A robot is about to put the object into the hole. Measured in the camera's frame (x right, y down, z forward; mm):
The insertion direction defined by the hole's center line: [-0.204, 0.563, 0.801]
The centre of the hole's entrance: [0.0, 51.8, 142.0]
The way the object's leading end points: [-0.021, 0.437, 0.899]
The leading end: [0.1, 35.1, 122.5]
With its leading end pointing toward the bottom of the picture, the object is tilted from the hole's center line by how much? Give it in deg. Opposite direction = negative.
-9.2
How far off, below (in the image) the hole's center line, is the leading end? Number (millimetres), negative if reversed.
-2.5
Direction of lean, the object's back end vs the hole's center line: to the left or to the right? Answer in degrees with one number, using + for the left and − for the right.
10.4
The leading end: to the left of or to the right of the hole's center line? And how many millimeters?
5.1 mm left
